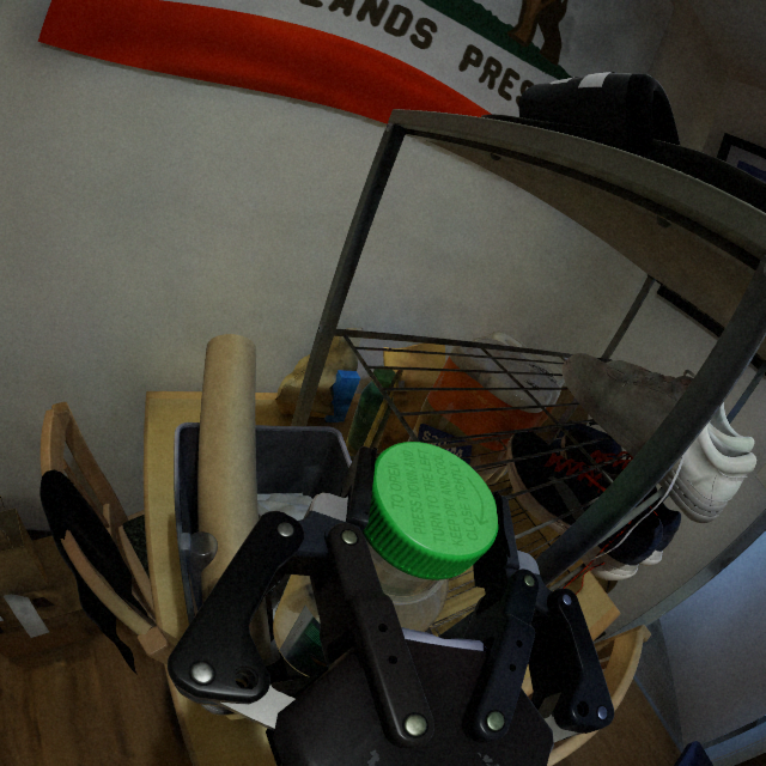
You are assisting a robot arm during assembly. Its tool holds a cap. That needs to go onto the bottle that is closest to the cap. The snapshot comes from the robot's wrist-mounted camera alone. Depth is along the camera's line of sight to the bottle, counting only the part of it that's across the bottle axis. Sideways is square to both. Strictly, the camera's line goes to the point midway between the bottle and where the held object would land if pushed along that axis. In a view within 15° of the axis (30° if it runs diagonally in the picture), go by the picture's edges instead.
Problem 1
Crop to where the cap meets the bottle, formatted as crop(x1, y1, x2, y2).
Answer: crop(280, 390, 520, 630)
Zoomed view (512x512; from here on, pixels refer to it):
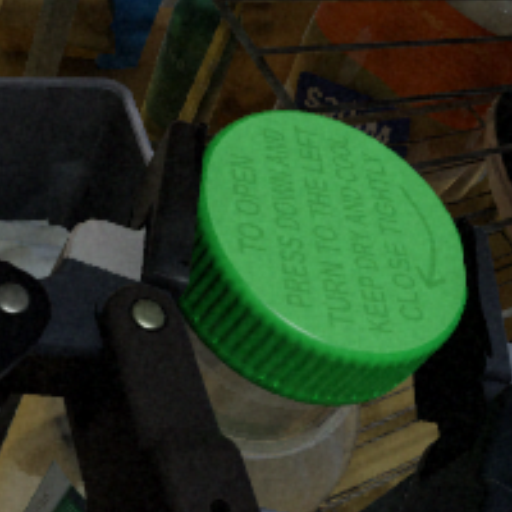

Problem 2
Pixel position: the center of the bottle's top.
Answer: [276, 298]

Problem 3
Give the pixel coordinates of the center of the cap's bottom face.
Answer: [301, 271]

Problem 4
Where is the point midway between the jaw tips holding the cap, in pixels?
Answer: [319, 194]

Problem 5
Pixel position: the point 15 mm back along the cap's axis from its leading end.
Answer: [338, 228]

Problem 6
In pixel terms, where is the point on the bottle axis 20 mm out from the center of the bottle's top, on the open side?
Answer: [318, 240]

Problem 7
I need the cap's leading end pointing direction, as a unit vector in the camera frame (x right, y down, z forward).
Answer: [-0.40, 0.75, 0.52]

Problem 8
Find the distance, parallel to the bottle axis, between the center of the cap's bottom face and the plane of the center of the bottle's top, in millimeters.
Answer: 8 mm

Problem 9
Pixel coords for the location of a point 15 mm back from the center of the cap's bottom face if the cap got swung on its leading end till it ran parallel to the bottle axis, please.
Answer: [334, 225]

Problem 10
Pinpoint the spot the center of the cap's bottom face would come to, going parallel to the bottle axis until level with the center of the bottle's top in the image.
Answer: [284, 294]

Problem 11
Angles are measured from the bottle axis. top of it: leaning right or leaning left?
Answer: right

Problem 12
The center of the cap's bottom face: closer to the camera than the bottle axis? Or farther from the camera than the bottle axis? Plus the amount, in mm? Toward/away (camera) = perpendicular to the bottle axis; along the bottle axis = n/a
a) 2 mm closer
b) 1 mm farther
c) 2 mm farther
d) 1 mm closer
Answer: c
